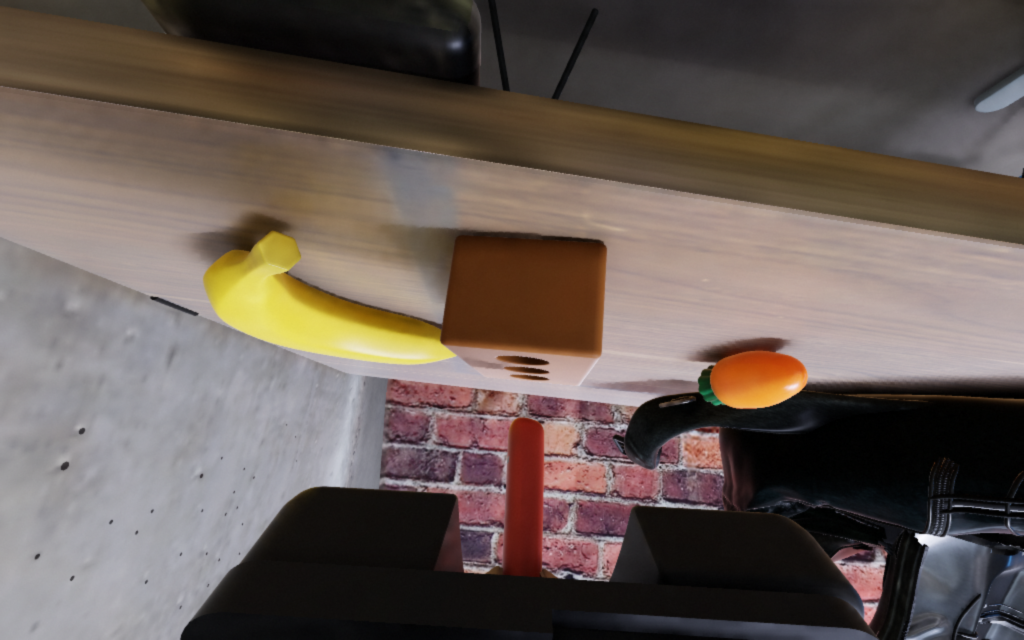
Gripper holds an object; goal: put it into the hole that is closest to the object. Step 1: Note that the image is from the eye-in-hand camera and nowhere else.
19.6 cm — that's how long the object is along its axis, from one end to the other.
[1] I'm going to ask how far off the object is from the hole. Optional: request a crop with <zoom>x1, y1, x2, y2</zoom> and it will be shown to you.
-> <zoom>410, 310, 650, 550</zoom>
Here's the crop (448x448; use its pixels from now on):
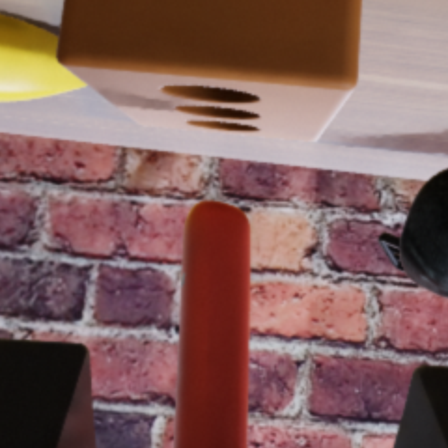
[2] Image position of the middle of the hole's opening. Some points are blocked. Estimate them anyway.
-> [217, 112]
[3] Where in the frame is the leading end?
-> [217, 208]
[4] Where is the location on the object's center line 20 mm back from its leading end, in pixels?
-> [207, 292]
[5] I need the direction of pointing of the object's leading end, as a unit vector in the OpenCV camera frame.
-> [0.13, -0.72, 0.68]
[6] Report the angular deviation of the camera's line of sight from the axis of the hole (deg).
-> 82°
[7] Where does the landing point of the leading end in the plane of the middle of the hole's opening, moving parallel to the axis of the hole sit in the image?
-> [226, 113]
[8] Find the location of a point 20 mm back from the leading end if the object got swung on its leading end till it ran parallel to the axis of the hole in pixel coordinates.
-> [209, 300]
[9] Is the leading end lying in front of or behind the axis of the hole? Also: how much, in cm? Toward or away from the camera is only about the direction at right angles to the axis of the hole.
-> Hard to tell from this view: somewhere between 0.60 cm in front and 0.80 cm behind. A closer look or another angle would help.
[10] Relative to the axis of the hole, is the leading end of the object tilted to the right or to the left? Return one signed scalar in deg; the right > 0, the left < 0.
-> +1
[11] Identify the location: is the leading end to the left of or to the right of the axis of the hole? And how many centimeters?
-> right, 0.22 cm
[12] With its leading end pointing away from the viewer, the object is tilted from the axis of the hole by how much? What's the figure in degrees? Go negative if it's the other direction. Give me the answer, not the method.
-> +29
